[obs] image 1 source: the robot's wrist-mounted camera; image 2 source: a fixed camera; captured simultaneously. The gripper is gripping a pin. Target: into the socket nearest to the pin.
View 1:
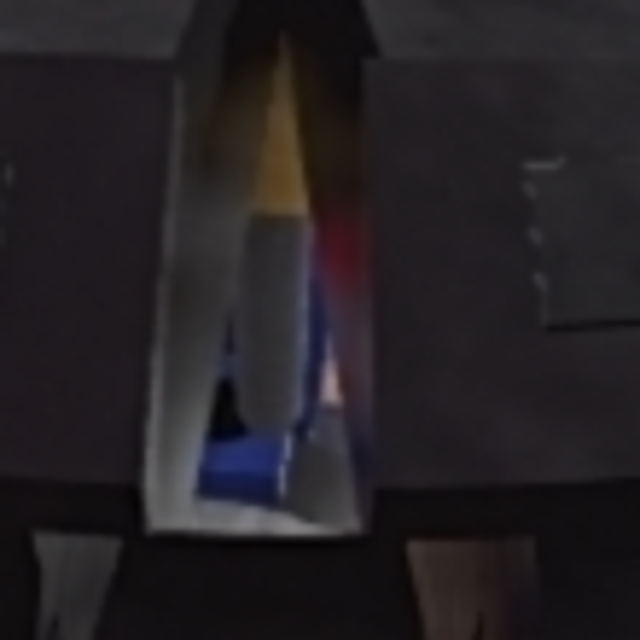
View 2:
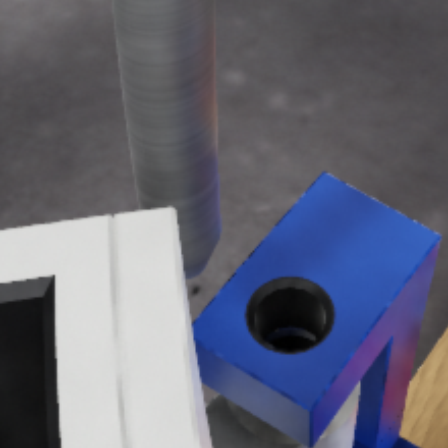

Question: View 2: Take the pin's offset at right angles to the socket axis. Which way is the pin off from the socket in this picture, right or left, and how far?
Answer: Left, 9.9 mm
